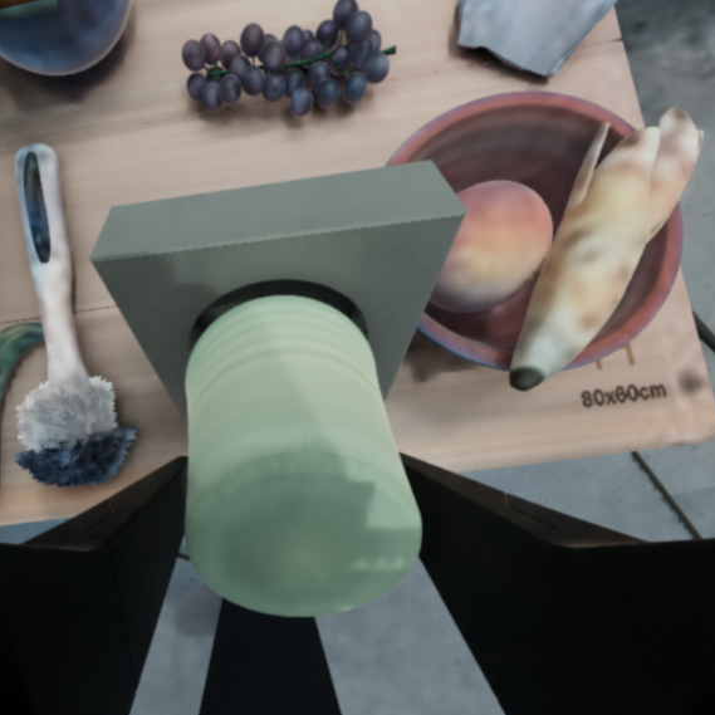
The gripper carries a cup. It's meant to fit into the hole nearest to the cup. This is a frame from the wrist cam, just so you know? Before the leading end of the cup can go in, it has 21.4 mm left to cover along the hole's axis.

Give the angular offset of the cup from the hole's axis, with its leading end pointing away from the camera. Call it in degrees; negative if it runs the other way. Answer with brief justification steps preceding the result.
If it were straight, the cup would be seen about 56° from end-on
It's seen about 28° from end-on
Its back end leans 56 - 28 = 28° nearer to the camera, so its leading end points further from the camera
So: 28
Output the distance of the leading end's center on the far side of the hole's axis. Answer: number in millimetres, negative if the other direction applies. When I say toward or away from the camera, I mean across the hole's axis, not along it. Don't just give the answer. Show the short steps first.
Leading end at x=278, y=390, hole at x=276, y=352
Gap along the axis ≈ 21.4 mm
Pushed straight in, it lands at x=276, y=351
Its miss has a component of 0.7 px nearer to the camera
Scale that way ≈ 1.41 px/mm
Offset = 0.7 / 1.41 = 0.5 mm
So: -0.5
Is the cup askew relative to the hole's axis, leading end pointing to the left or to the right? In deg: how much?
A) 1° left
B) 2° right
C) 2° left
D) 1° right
C
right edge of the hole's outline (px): x=366, y=345
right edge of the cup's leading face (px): x=375, y=382
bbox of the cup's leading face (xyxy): [186, 294, 375, 463]
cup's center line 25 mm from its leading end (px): x=283, y=422
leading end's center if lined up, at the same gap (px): x=279, y=390
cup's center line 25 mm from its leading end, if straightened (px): x=282, y=444
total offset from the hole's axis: 0.5 mm
